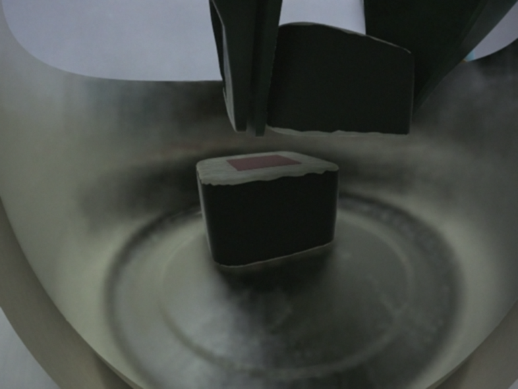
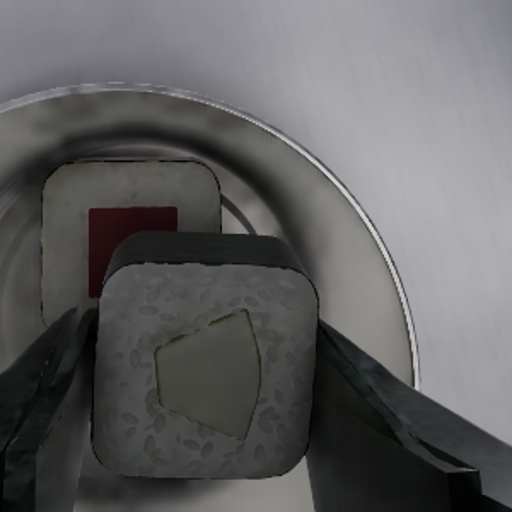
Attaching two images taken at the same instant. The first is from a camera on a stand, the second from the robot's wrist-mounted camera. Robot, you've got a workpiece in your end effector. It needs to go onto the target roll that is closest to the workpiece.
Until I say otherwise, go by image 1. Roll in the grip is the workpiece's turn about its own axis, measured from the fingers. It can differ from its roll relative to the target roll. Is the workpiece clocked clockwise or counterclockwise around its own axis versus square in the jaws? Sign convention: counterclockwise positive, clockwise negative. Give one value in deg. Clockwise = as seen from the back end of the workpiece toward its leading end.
0
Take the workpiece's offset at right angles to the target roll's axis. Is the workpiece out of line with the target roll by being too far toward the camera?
Yes
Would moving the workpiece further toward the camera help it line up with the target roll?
No
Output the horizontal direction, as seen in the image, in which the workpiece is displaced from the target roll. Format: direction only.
right
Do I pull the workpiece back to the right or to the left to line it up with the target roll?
left
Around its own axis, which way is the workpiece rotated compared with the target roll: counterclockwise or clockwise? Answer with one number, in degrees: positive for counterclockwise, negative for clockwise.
-4
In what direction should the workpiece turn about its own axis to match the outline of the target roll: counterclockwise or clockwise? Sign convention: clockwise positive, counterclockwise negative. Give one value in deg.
-4
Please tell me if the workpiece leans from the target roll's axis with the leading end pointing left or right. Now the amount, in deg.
Left, 3°
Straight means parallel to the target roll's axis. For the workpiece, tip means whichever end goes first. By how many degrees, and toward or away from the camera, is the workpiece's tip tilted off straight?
5 degrees, away from the camera.
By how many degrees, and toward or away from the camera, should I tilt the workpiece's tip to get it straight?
5 degrees, toward the camera.
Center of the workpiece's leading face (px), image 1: (323, 125)
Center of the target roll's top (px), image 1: (259, 161)
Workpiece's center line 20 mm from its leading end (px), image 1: (325, 59)
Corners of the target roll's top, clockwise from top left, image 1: (193, 159), (289, 149), (351, 166), (200, 185)
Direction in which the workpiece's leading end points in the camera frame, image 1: [0.01, 0.91, 0.41]
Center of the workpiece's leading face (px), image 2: (202, 323)
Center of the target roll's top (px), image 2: (131, 250)
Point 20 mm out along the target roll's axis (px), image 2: (123, 268)
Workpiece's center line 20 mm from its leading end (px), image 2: (205, 365)
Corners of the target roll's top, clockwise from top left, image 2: (39, 161), (221, 158), (222, 339), (38, 346)
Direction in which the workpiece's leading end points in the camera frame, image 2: [-0.09, -0.06, 0.99]
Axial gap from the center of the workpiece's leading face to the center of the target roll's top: 11.8 mm
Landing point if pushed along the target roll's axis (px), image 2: (201, 309)
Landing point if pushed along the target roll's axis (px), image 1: (323, 163)
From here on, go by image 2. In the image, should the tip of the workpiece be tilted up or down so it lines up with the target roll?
down
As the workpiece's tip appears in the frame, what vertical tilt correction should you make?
Tip tilted down
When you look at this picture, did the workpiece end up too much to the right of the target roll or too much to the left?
right
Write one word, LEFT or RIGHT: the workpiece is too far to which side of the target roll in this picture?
RIGHT
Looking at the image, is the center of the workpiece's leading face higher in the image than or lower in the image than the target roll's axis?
Lower
